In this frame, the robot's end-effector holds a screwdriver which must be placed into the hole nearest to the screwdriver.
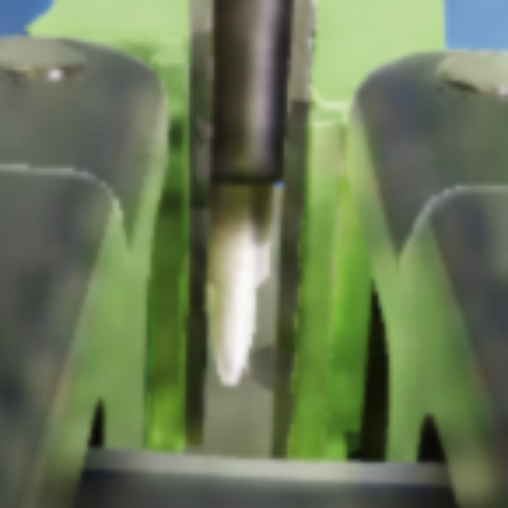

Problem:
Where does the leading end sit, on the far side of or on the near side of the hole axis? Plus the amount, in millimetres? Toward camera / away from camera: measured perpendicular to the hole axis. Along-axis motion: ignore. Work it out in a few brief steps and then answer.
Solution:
Leading end at (229, 382), hole at (313, 369)
Gap along the axis ≈ 1.1 mm
Pushed straight in, it lands at (228, 397)
Its miss has a component of 32.8 px to the near side
Scale that way ≈ 6.34 px/mm
Offset = 32.8 / 6.34 = 5.2 mm
Final answer: 5.2 mm to the near side
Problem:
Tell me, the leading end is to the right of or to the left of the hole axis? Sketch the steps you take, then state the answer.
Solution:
Leading end at (229, 382), hole at (313, 369)
Gap along the axis ≈ 1.1 mm
Pushed straight in, it lands at (228, 397)
Its miss has a component of 82.6 px left
Scale that way ≈ 14.93 px/mm
Offset = 82.6 / 14.93 = 5.5 mm
Final answer: left
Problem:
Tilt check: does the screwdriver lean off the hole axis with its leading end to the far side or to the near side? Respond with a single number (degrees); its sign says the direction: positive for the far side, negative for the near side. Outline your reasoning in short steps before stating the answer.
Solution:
Leading end at (229, 382)
20 mm back along its center line: (244, 83)
If it were straight, that would be at (245, 92)
The difference has a component of 11.6 px to the far side
At about 4.72 px/mm, that's 11.6 / 4.72 = 2.5 mm
Its rear end leans asin(2.5 / 20) = 7° that way, so its leading end points to the near side
Final answer: -7
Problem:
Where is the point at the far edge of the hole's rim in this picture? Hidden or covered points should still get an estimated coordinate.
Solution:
(313, 341)
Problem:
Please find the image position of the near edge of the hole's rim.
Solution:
(312, 399)
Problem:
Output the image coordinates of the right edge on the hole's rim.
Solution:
(382, 374)
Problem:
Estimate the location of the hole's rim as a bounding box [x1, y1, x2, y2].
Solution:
[244, 341, 382, 400]
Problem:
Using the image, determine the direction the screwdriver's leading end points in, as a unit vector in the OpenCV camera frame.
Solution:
[-0.04, 0.97, 0.22]
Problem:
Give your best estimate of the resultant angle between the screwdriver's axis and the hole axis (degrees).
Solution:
7
